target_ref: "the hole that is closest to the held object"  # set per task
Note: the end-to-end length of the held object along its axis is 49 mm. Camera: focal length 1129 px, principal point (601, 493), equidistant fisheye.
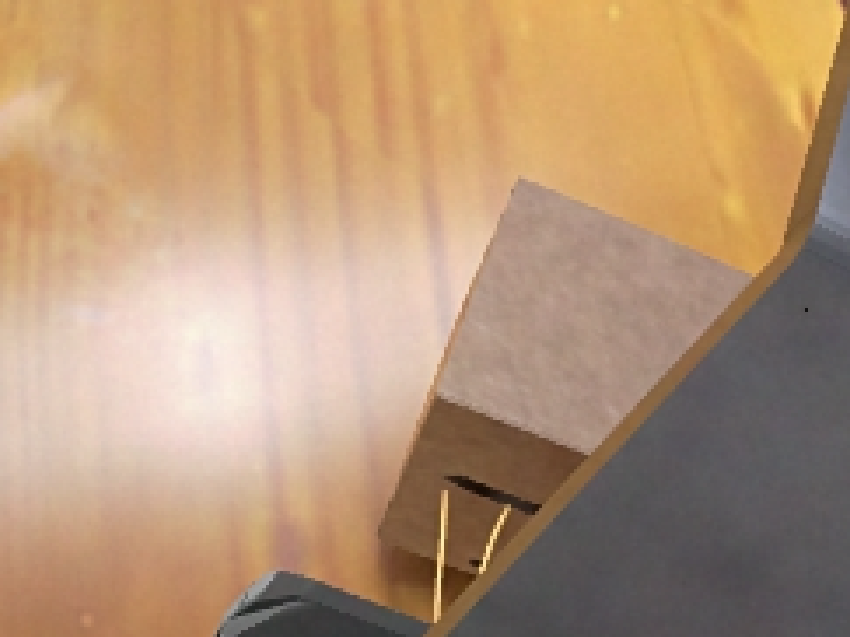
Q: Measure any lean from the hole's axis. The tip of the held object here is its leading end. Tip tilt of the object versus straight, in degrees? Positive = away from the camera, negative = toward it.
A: +6°
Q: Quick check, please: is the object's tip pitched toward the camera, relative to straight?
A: No
